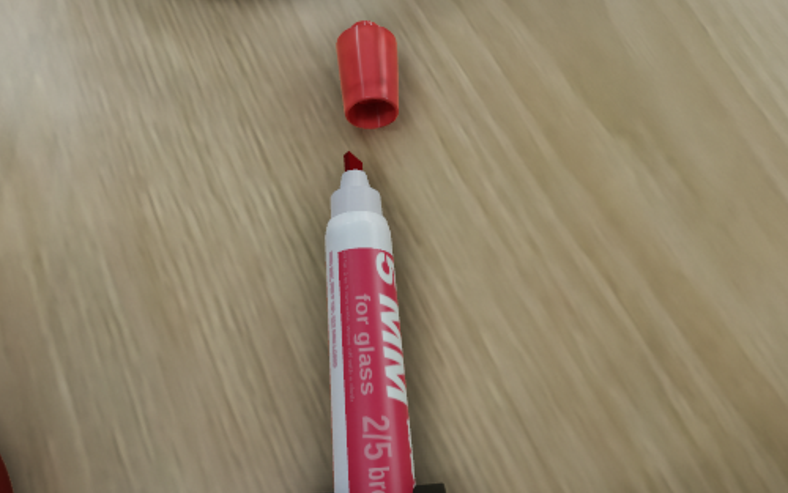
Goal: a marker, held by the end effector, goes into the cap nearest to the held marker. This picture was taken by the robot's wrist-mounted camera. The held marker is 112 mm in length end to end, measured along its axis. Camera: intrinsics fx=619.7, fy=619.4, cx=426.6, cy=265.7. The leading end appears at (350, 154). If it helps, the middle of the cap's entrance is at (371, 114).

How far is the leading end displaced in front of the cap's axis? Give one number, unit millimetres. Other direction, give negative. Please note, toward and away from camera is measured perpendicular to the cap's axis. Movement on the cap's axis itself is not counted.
2

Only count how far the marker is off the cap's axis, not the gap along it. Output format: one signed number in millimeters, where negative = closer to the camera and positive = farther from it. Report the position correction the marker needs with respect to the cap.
2

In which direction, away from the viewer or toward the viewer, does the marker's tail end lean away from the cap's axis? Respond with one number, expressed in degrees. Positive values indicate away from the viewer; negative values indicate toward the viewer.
-1
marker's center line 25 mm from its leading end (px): (355, 239)
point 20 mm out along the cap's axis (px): (376, 177)
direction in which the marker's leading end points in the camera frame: [-0.10, -0.92, 0.37]
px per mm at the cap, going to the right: 3.6
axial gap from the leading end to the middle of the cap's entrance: 14 mm
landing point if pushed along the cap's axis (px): (347, 110)
